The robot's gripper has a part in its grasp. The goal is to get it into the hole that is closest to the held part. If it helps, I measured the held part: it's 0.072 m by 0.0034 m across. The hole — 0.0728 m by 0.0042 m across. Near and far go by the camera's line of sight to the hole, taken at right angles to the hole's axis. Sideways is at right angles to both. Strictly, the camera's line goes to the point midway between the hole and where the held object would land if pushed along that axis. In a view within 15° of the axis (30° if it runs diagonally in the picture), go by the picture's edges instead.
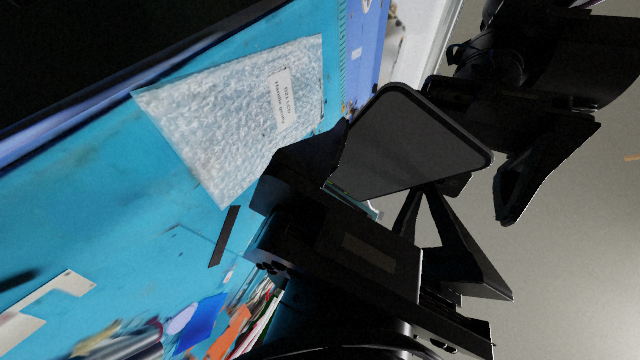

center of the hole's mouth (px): (342, 198)
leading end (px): (334, 186)
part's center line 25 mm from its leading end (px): (343, 180)
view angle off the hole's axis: 26°

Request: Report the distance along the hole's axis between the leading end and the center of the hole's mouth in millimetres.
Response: Hard to tell from this far: probably 0 to 20 mm. A closer look would settle it.
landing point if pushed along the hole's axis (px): (334, 186)
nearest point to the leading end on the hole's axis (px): (342, 198)
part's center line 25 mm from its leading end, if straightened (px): (343, 180)

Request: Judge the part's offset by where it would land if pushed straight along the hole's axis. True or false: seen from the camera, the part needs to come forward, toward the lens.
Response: False

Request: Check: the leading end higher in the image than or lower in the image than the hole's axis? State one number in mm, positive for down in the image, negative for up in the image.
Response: -16.5

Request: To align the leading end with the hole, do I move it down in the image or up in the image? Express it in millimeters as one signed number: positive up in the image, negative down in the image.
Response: -16.5

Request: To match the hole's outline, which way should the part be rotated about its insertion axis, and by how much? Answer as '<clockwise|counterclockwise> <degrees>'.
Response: clockwise 2
